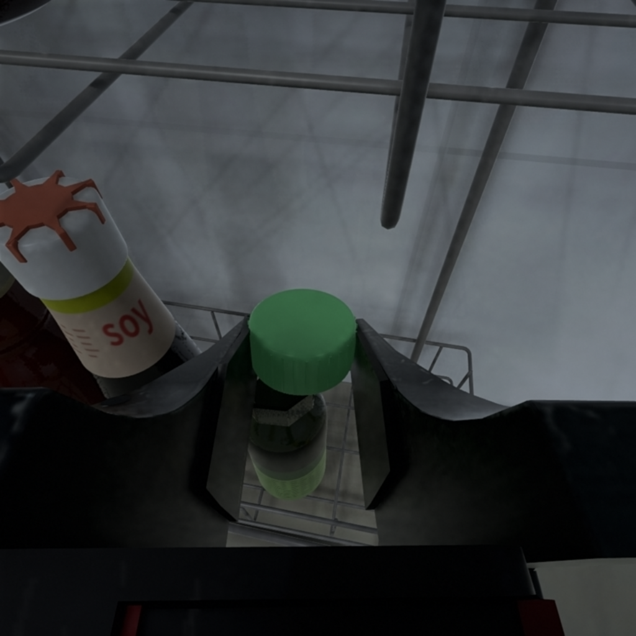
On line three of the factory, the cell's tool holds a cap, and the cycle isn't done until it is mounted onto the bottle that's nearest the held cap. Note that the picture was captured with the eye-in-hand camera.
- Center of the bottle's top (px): (277, 373)
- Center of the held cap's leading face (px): (302, 355)
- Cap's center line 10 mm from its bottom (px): (302, 335)
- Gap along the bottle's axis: 9.8 mm
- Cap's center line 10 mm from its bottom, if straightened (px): (301, 340)
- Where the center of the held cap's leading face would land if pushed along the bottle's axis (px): (303, 369)
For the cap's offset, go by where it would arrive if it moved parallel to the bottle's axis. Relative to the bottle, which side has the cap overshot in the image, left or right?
Right
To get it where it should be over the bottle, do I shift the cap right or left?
left
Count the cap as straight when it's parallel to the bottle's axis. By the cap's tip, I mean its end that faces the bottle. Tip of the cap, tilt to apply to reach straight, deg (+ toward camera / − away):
-13°
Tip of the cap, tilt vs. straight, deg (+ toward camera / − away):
13°
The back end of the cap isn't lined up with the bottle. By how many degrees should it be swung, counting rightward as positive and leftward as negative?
-4°
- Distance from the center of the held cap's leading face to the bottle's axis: 10.0 mm
